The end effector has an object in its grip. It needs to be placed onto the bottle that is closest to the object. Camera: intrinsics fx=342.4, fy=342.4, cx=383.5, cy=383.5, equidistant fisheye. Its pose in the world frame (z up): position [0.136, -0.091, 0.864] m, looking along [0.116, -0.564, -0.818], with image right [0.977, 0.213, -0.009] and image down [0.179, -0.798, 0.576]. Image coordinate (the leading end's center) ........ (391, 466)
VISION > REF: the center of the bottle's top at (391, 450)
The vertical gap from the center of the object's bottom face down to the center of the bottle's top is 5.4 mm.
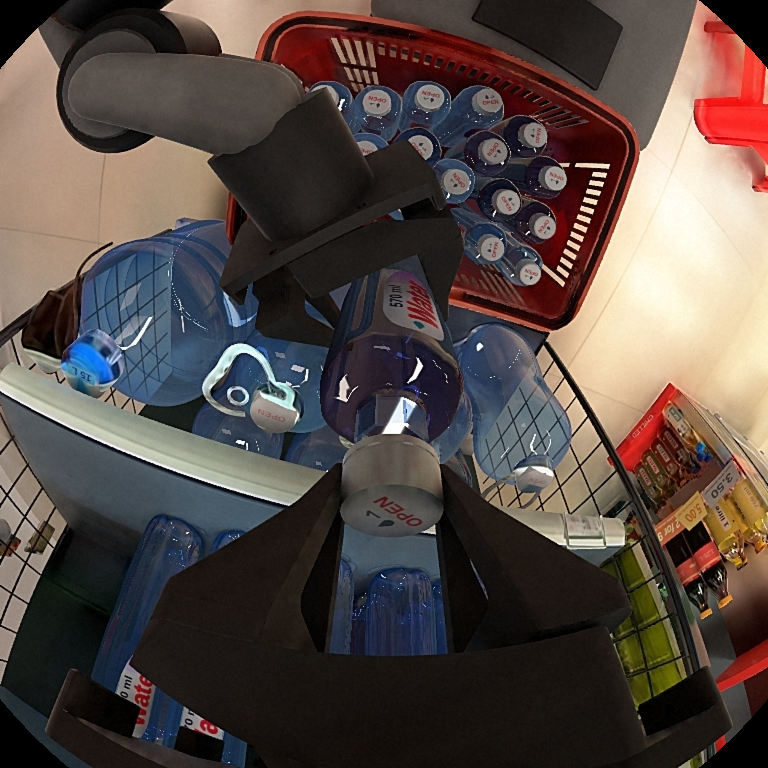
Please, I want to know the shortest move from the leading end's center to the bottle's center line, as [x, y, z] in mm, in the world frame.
[-0.3, 2.0, 0.0]
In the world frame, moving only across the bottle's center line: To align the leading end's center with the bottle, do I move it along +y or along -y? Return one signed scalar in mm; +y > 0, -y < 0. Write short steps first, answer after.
Move right ≈ 0.2 mm, along [0.97, 0.23, 0.00]
Move farther from the camera ≈ -2.0 mm, along [0.23, -0.97, 0.00]
y: 0.2 × 0.23 + -2.0 × -0.97 = 2.0 mm
So: 2.0
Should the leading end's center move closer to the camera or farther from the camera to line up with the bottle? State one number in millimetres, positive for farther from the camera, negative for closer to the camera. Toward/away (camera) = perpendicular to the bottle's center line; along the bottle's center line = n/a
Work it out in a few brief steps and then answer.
Leading end at (391, 466), bottle at (391, 450)
Gap along the axis ≈ 5.4 mm
Pushed straight on, it lands at (391, 454)
Its miss has a component of 4.0 px farther from the camera
Scale that way ≈ 1.99 px/mm
Offset = 4.0 / 1.99 = 2.0 mm
So: -2.0
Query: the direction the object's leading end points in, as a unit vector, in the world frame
[-0.01, 0.03, -1.00]
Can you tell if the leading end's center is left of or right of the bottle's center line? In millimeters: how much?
left, 0.2 mm
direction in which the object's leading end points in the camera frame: [0.00, -0.60, 0.80]
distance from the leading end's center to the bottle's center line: 2.0 mm
